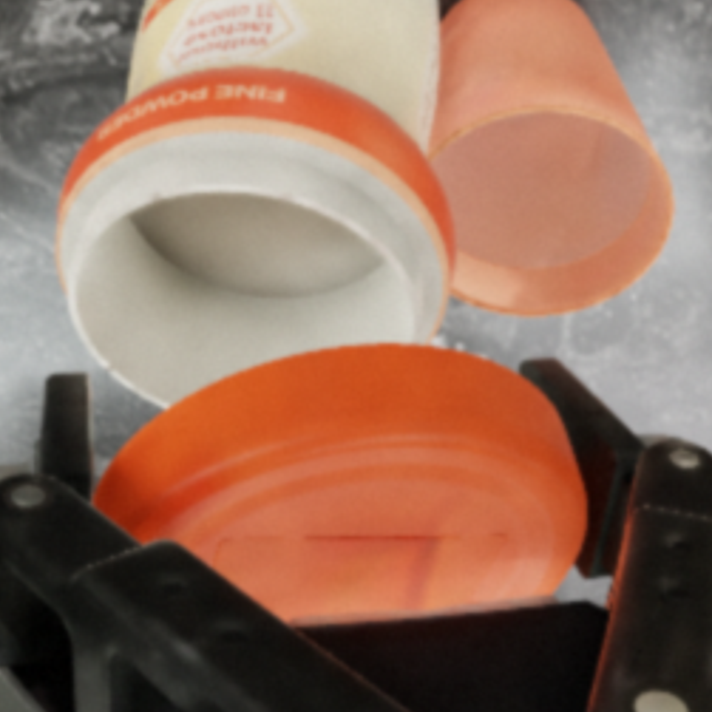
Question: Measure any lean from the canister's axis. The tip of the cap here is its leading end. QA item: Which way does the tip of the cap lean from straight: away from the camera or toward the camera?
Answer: The tip leans 5° away from the camera.
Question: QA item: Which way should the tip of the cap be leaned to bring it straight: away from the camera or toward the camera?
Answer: The tip should be leaned 5° toward the camera.
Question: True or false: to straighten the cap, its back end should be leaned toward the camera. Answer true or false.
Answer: false
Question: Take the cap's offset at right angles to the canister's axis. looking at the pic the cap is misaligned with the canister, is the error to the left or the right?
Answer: to the right
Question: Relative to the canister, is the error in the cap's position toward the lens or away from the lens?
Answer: Toward the lens
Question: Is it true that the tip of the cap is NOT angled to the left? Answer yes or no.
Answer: no
